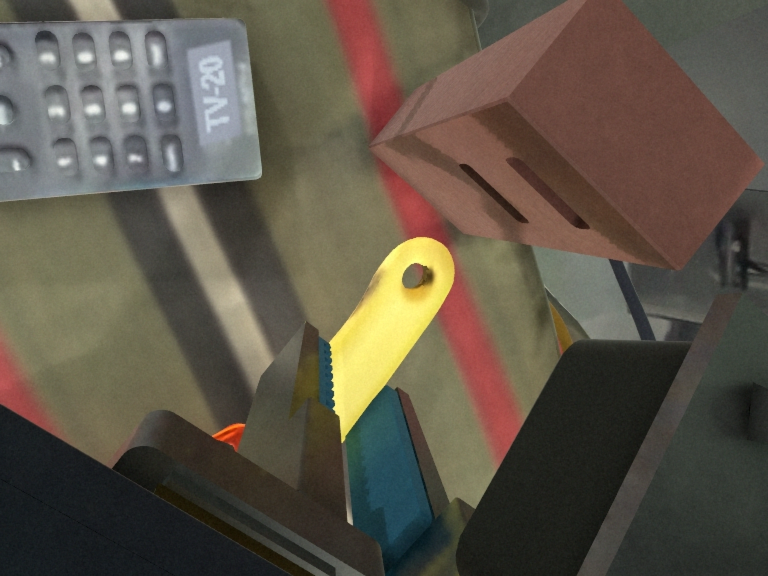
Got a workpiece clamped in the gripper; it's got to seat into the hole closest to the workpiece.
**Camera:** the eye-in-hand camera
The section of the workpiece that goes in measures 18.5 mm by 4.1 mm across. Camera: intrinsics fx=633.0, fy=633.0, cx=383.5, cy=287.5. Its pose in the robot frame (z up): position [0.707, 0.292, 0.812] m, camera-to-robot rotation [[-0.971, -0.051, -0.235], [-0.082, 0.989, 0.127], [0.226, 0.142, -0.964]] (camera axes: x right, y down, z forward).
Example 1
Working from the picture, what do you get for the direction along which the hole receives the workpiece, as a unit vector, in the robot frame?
[-0.58, -0.82, 0.00]
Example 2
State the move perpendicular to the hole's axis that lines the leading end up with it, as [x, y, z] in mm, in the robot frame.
[-2.1, 1.5, -0.8]
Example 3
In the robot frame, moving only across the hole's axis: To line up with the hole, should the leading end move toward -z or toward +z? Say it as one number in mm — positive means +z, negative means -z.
-1
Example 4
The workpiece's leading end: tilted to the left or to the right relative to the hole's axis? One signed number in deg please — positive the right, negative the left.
-3.9
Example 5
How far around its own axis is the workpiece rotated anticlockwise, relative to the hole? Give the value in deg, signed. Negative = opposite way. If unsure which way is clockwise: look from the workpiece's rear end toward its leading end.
-15.7
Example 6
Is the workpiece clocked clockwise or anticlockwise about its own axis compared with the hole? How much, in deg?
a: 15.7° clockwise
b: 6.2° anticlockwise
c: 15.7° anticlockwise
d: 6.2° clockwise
a
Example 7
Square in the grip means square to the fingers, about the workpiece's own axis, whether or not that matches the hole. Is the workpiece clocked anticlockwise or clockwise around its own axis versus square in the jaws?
clockwise
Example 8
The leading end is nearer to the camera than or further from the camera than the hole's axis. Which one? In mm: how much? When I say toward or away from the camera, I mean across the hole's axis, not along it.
2 mm nearer
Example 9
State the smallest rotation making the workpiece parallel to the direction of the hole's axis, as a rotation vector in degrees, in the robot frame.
[-1, 0, -4]
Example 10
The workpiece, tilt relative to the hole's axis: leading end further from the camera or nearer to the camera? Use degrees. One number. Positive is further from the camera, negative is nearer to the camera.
-0.5
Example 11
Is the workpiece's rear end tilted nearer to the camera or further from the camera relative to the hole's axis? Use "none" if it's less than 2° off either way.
none
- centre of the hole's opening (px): (494, 194)
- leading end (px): (441, 243)
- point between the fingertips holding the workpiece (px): (336, 387)
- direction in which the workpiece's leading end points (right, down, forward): [0.57, -0.82, 0.03]
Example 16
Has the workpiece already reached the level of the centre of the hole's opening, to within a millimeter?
no
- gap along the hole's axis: 17 mm
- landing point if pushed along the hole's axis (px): (487, 186)
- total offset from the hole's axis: 3 mm
